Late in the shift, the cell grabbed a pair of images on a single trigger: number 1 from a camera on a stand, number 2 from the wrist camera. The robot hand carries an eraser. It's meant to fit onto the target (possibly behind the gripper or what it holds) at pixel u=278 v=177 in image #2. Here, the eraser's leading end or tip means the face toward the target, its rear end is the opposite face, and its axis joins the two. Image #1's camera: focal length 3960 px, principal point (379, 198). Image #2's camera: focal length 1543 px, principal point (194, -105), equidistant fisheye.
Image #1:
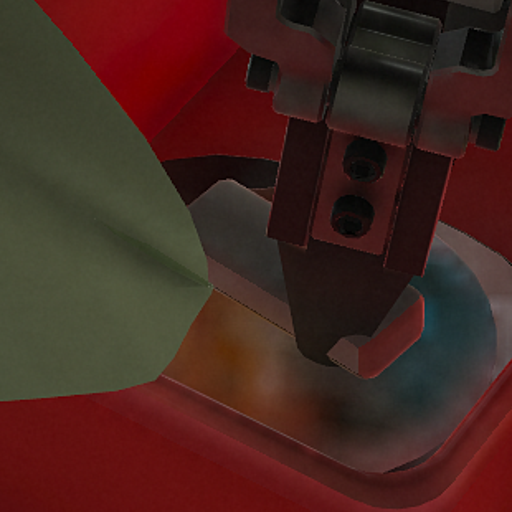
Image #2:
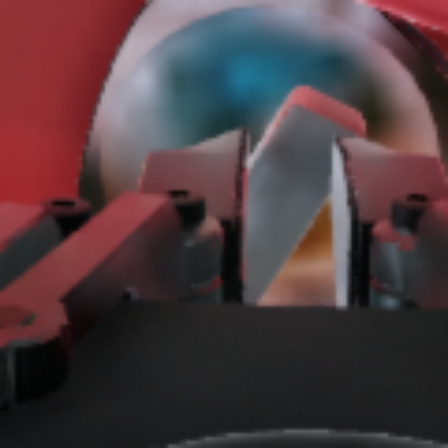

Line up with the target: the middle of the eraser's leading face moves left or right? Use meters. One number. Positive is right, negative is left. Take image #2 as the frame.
0.0003

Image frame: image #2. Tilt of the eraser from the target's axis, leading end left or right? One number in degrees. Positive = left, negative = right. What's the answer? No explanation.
0

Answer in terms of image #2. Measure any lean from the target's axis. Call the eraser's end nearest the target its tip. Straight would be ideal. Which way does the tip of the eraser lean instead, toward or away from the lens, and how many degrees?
Toward the lens, 3°

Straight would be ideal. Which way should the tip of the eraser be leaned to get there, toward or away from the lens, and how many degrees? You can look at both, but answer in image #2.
Away from the lens, 3°

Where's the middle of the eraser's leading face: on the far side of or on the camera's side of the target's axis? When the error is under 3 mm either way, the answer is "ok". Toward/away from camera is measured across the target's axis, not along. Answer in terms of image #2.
ok
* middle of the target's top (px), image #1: (291, 321)
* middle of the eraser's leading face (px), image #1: (295, 301)
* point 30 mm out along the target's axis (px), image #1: (302, 164)
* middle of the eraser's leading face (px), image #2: (276, 185)
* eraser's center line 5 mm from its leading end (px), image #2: (275, 199)
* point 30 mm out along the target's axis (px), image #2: (275, 262)
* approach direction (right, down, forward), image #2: [0.07, -0.23, 0.97]
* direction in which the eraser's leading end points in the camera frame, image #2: [0.07, -0.29, 0.95]
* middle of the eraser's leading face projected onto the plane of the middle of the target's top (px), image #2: (276, 175)
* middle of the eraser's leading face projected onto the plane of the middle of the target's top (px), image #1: (294, 320)

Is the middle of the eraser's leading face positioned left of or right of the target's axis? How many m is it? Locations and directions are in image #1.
right, 0.0004 m

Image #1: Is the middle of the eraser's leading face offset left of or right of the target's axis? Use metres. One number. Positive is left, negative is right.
-0.0004
